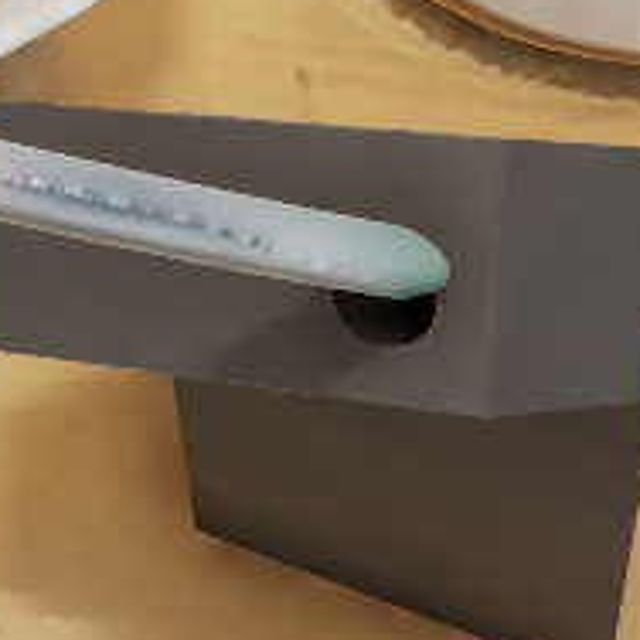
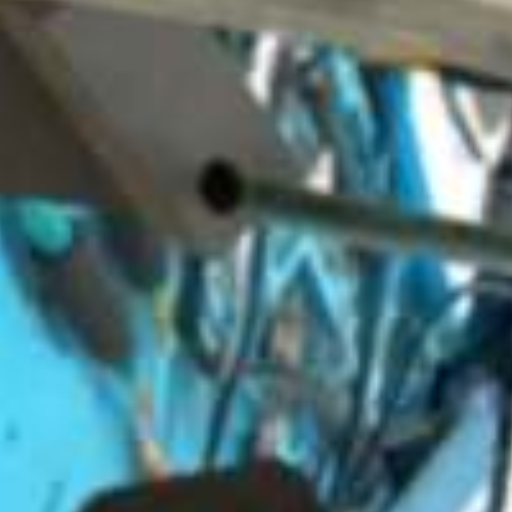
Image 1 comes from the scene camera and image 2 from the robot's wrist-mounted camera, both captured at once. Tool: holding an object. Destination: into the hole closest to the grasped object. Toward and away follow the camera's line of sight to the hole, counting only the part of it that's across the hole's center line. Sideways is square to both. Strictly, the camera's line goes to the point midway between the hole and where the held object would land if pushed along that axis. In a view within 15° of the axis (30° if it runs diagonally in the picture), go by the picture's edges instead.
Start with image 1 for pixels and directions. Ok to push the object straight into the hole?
No. Swing the object's tail end 7.7° toward the bottom of the picture and 4.6° nearer to the camera, pivoting on its leading end. Move the object 2 mm toward the bottom of the picture and 4 mm further from the camera. Then guide it straight in.
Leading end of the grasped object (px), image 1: (422, 268)
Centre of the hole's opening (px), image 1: (383, 298)
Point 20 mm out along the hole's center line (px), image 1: (189, 305)
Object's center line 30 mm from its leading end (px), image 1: (85, 198)
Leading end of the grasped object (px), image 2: (253, 198)
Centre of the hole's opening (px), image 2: (221, 187)
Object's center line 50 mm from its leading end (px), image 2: (471, 251)
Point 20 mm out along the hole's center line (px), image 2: (291, 231)
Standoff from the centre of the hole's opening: 2 mm
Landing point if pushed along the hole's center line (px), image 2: (248, 195)
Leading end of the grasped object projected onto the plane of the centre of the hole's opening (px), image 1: (436, 268)
